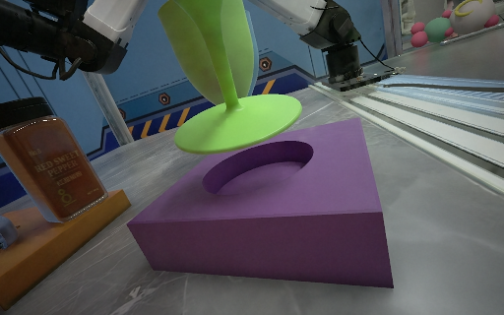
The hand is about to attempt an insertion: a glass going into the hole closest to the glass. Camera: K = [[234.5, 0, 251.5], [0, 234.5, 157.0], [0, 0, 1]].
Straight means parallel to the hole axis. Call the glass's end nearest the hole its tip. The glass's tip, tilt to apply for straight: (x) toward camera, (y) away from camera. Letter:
x
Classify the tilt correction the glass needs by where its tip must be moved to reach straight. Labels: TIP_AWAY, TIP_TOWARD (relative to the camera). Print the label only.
TIP_TOWARD
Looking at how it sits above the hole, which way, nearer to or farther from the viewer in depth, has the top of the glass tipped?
Toward the viewer
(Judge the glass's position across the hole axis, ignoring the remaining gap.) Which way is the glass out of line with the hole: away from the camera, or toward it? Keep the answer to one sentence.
It is out of line toward the camera.
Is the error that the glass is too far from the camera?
No
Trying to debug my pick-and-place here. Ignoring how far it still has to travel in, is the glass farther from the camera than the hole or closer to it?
Closer
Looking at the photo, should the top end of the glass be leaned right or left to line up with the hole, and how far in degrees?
Left, 3°
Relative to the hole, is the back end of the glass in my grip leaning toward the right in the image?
Yes
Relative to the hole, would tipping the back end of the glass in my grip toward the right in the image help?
No
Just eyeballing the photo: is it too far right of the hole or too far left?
It's too far left.
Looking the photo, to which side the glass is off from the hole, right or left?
Left
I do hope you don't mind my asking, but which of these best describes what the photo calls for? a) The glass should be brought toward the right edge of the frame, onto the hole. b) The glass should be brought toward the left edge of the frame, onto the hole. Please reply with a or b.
a
